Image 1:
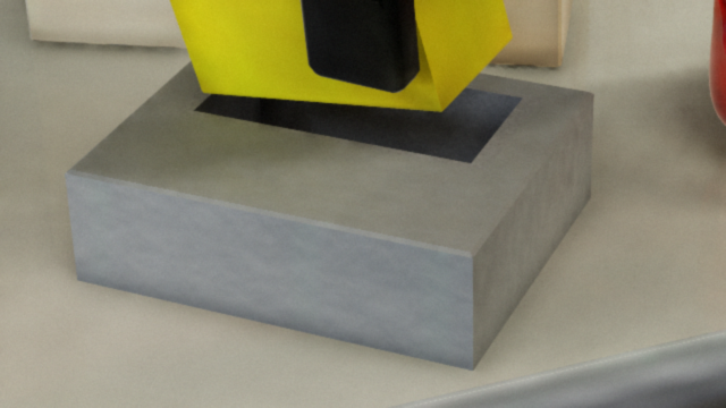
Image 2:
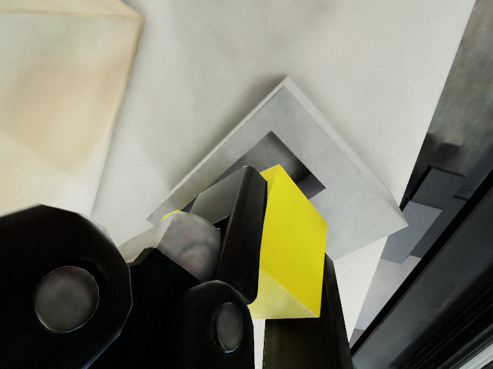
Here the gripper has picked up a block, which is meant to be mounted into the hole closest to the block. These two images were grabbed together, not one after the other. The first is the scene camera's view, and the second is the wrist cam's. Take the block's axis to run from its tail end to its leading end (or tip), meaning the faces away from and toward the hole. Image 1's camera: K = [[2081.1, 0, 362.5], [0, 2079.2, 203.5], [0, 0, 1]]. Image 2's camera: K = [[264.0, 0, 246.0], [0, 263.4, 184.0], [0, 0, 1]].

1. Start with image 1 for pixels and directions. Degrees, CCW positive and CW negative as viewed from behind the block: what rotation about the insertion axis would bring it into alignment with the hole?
9.3°
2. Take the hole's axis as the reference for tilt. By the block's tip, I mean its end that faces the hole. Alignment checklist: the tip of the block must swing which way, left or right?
left
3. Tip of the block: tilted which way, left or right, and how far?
13.6° to the right
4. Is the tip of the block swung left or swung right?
It's swung right.
